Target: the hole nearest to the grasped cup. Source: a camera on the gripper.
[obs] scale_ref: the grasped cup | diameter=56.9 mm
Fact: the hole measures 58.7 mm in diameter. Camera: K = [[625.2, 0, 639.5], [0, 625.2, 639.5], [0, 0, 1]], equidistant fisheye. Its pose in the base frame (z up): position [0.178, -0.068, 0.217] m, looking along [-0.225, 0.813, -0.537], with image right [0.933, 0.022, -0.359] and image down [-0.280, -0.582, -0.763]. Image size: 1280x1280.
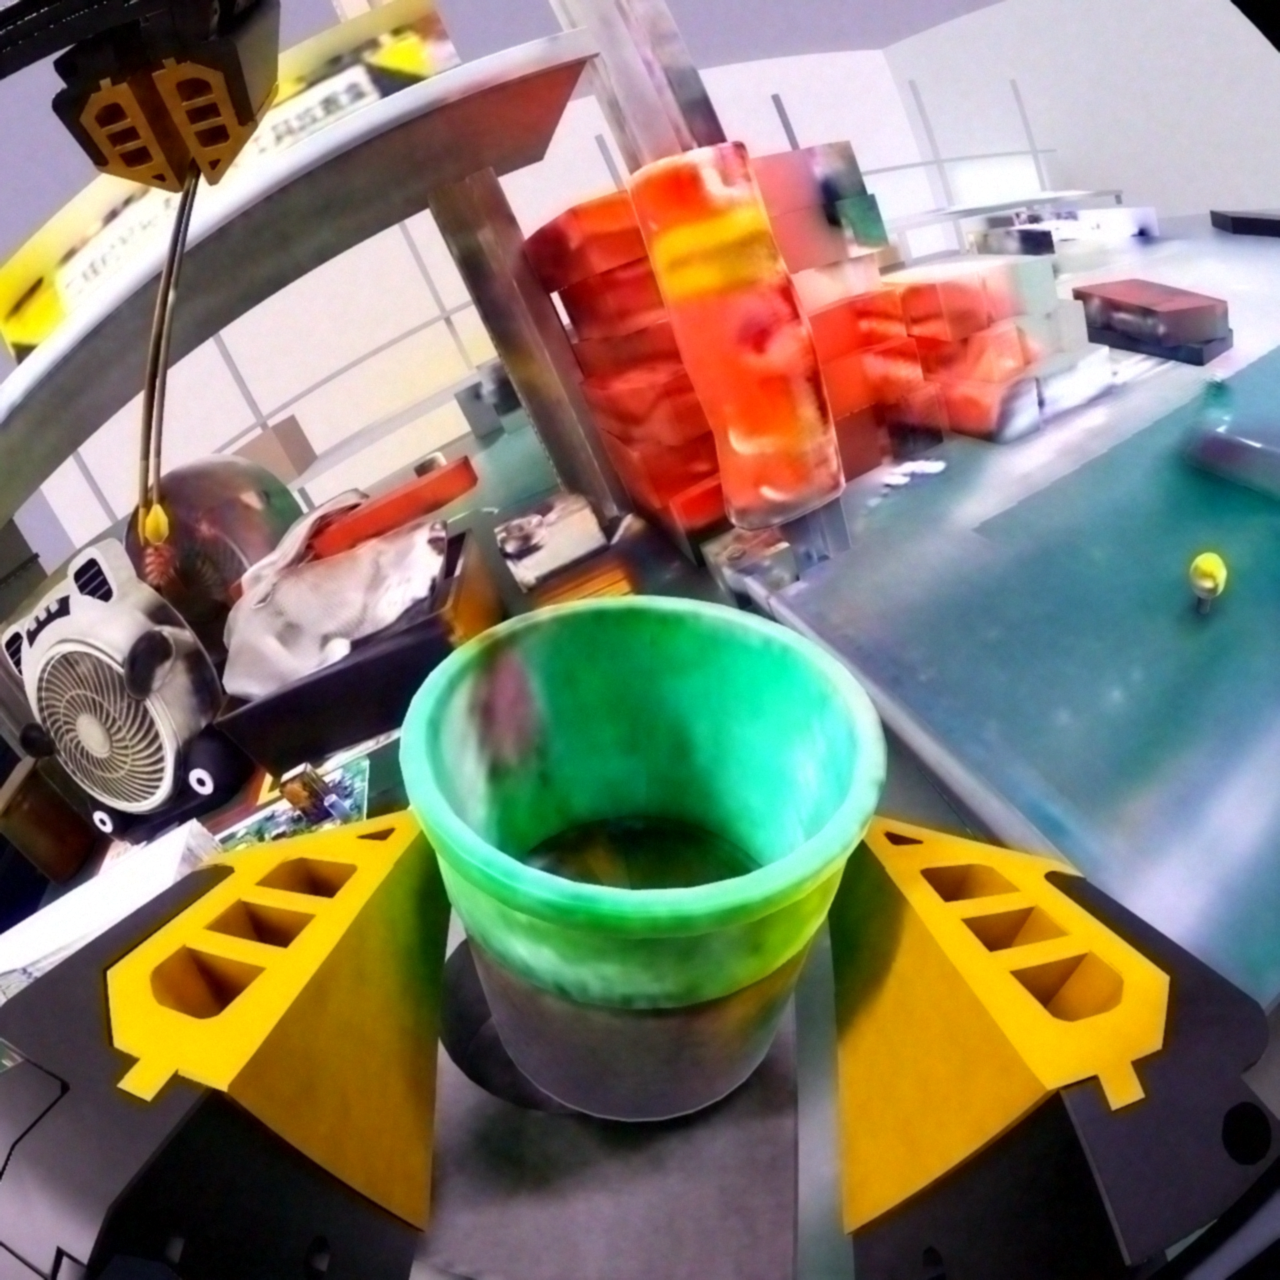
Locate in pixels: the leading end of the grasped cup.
(636, 988)
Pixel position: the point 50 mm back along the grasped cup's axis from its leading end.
(641, 826)
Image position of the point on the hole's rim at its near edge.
(567, 1114)
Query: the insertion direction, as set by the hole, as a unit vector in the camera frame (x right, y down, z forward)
[-0.03, 0.93, 0.37]
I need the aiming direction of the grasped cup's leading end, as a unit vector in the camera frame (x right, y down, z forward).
[-0.02, 0.85, 0.53]
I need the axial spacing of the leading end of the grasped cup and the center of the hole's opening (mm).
10.3 mm
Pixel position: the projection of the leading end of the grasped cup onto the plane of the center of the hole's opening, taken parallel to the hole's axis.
(635, 1016)
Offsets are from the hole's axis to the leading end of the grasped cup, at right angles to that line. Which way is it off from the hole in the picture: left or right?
Right
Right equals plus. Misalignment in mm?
13.7 mm
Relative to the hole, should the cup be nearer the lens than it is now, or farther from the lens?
Farther
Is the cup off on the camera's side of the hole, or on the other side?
the camera's side
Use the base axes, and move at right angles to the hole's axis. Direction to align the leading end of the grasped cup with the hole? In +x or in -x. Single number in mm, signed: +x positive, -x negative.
-13.5
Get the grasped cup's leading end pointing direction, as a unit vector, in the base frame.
[-0.37, -0.07, -0.93]
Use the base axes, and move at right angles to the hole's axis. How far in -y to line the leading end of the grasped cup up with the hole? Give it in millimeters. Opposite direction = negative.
-4.8
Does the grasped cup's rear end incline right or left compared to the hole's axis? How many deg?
left, 1°
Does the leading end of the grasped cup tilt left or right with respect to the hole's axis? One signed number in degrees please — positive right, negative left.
1
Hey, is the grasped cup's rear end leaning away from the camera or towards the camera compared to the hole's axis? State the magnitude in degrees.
towards, 10°
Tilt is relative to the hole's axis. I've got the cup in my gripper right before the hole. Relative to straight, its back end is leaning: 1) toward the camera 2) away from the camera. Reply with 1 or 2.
1
